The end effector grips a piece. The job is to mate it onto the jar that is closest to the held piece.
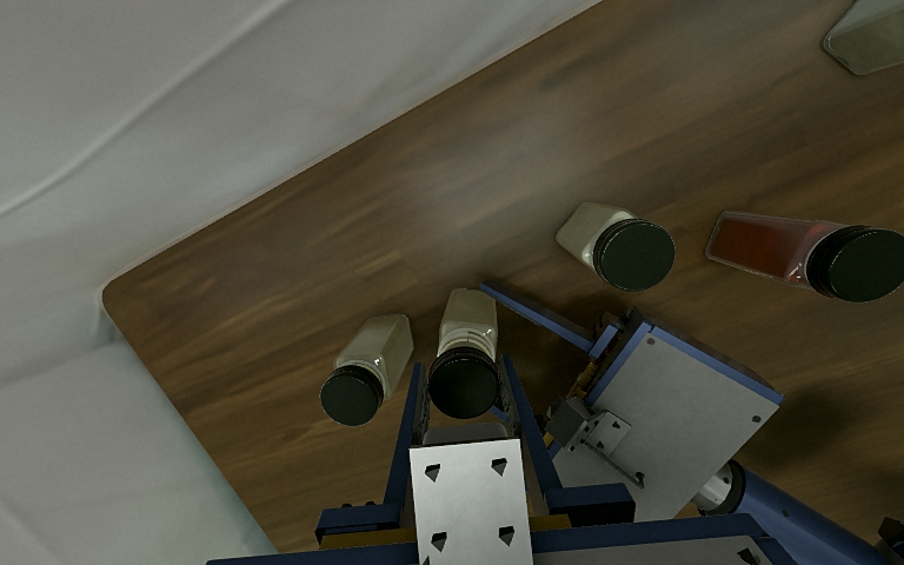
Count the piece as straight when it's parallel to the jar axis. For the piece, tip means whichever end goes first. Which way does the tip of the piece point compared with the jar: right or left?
Left
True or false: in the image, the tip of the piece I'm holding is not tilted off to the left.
False
